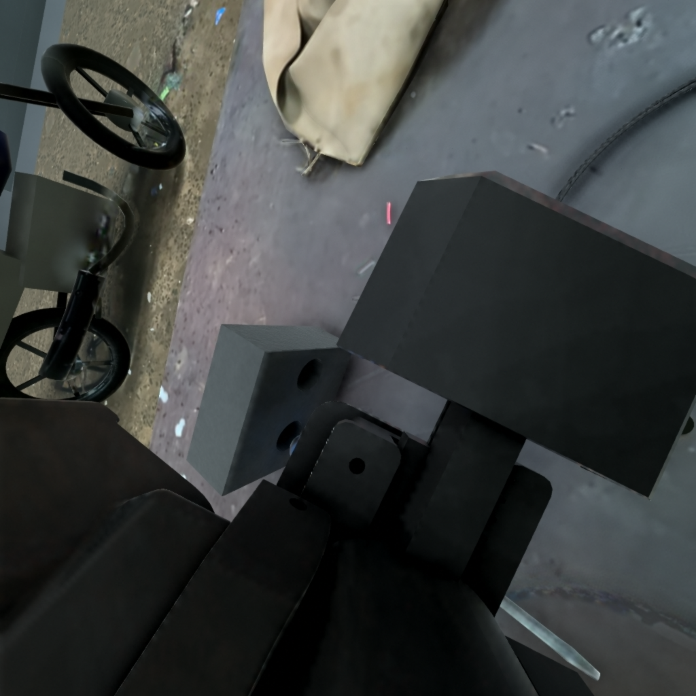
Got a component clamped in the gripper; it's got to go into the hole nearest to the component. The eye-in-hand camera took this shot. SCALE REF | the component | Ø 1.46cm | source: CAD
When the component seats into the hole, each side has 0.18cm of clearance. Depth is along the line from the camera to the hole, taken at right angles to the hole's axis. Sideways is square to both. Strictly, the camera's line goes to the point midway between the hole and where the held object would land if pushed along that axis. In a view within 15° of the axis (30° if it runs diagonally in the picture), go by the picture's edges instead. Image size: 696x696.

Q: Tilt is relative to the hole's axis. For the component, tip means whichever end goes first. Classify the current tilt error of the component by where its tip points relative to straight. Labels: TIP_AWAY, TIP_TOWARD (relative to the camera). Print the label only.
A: TIP_AWAY

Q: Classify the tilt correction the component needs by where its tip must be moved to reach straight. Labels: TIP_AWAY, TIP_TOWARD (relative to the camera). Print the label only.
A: TIP_TOWARD
